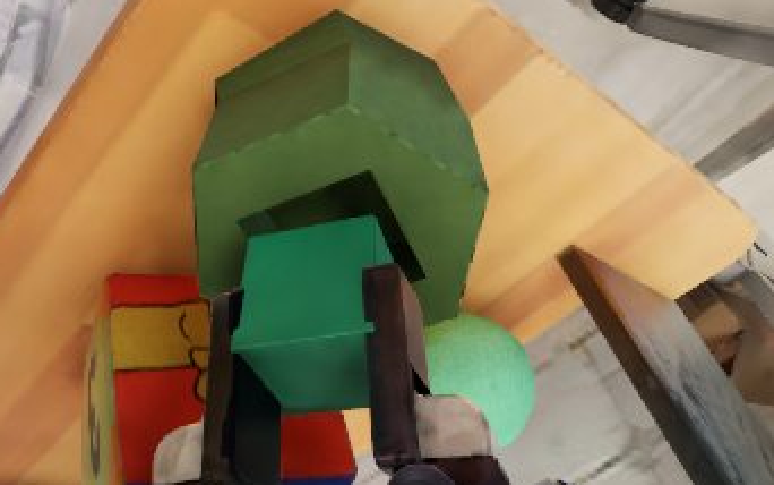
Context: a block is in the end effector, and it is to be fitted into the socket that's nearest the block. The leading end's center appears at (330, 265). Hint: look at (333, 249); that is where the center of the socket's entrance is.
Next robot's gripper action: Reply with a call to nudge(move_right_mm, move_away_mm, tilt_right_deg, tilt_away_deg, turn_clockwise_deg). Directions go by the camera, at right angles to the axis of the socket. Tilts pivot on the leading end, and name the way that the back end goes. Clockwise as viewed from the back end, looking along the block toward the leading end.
nudge(0.4, 0.6, 0, -11, -8)

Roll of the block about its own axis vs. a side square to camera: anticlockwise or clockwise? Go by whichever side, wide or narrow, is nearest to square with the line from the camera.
Anticlockwise

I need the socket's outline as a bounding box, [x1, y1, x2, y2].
[235, 169, 427, 317]

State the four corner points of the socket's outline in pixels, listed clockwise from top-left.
(235, 220), (370, 169), (427, 278), (302, 317)

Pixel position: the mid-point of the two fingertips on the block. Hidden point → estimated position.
(315, 292)

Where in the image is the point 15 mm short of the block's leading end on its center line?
(327, 319)

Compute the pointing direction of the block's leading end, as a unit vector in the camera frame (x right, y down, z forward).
[0.07, -0.73, 0.68]

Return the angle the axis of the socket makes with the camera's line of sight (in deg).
39°

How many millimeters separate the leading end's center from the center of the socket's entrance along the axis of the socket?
6.4 mm

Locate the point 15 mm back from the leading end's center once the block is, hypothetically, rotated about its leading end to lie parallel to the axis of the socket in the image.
(327, 311)

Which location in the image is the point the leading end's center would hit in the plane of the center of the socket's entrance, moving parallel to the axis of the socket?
(331, 247)

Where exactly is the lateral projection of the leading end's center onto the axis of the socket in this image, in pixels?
(332, 267)
